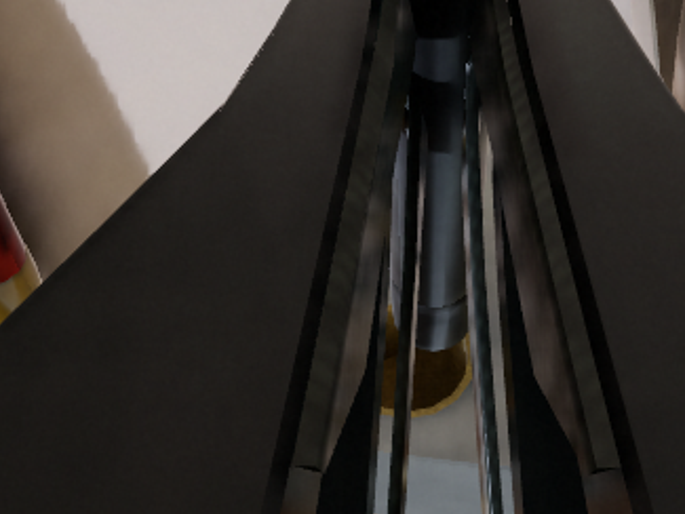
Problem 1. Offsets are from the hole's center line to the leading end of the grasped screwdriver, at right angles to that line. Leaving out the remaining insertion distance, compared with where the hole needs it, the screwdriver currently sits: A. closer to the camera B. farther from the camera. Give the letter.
B

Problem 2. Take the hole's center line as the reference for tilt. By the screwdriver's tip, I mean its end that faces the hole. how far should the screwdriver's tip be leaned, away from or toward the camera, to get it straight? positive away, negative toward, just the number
-12.6°

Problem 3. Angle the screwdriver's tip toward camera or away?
toward

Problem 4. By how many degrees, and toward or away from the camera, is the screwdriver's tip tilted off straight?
12.6 degrees, away from the camera.

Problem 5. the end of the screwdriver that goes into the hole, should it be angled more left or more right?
right

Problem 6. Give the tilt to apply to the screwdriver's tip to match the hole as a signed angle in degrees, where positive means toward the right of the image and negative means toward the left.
+2.2°

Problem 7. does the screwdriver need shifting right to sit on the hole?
no

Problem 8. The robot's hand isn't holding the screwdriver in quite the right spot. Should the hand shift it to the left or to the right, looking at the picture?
It should shift it to the left.

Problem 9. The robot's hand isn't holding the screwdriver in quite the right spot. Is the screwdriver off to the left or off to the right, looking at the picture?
It's off to the right.
